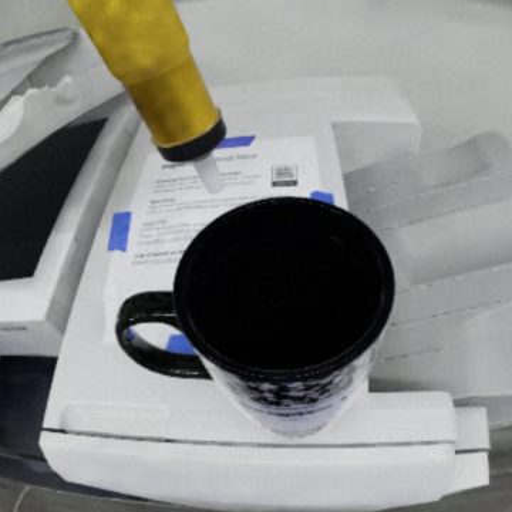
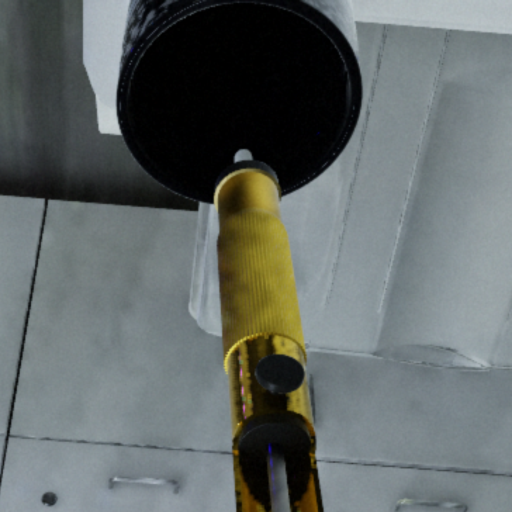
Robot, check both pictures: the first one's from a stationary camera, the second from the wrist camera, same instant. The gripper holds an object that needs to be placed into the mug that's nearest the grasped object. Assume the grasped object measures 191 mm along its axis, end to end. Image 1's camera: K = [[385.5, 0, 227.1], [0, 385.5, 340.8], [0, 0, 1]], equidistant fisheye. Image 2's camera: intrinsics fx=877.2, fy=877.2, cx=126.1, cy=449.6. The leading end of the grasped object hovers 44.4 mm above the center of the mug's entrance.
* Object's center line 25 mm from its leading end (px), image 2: (247, 200)
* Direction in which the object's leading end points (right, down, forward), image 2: [0.03, -0.75, 0.66]
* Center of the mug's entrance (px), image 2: (236, 112)
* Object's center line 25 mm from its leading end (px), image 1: (183, 120)
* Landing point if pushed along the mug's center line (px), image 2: (243, 73)
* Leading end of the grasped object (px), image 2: (243, 156)
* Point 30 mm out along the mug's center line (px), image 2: (236, 167)
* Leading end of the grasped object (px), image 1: (216, 188)

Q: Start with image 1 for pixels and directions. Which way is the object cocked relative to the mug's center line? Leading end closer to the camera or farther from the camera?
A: Closer

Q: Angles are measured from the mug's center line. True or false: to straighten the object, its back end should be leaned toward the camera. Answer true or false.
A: true

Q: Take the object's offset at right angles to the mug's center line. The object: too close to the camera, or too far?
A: Too far
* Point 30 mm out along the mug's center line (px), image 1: (273, 217)

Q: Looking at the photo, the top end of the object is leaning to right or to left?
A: left

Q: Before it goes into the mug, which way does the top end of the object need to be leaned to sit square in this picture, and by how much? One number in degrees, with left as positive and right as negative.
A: -7°
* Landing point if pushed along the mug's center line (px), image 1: (241, 274)
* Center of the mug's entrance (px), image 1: (281, 272)

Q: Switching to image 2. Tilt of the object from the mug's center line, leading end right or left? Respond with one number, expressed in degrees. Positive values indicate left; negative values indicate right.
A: 3

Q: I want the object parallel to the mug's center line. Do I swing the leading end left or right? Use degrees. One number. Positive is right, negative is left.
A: 3

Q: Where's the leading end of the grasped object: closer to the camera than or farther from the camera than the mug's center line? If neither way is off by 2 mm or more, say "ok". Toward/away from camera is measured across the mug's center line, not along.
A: Closer

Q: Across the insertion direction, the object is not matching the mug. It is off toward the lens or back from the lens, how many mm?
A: Toward the lens, 15 mm.

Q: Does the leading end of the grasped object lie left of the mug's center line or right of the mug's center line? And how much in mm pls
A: 2 mm right

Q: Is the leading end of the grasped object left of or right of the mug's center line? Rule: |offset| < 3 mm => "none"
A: none
